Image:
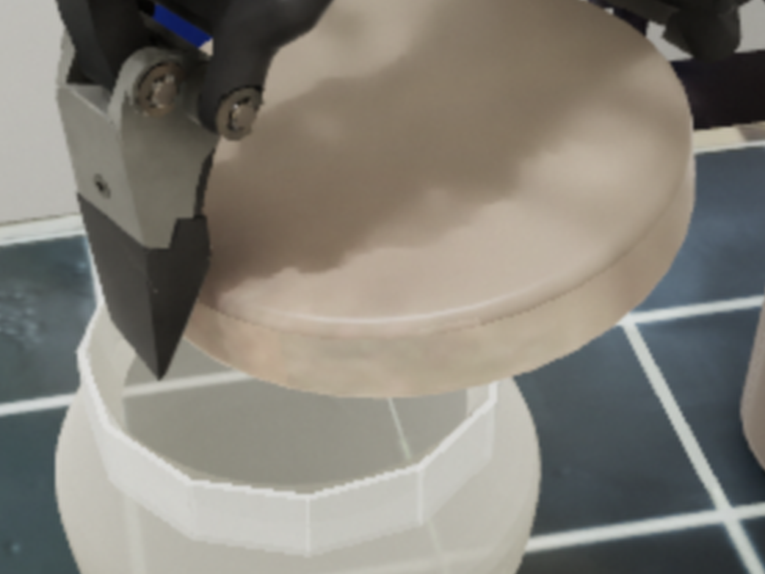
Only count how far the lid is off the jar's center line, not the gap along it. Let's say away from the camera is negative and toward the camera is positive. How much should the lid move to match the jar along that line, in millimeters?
+26 mm
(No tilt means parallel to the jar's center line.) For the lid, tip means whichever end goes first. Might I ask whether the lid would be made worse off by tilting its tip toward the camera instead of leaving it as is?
No
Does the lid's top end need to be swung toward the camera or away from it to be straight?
The top end needs to be swung away from the camera.
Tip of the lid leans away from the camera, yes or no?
Yes
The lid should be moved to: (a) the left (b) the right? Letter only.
a
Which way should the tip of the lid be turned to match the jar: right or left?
Left
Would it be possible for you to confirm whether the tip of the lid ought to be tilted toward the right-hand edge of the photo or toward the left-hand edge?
It ought to be tilted toward the left-hand edge.
